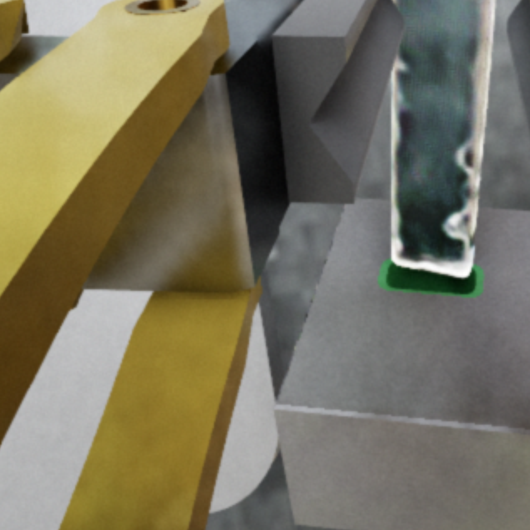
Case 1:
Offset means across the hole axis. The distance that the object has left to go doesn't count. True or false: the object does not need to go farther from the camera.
True
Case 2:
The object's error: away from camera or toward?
Away from the camera.
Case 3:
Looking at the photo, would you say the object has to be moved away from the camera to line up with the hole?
No
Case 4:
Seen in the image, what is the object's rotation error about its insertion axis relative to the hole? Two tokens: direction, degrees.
clockwise 8
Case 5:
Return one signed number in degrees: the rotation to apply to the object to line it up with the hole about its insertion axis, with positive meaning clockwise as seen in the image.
-8
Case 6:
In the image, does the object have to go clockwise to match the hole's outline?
No.
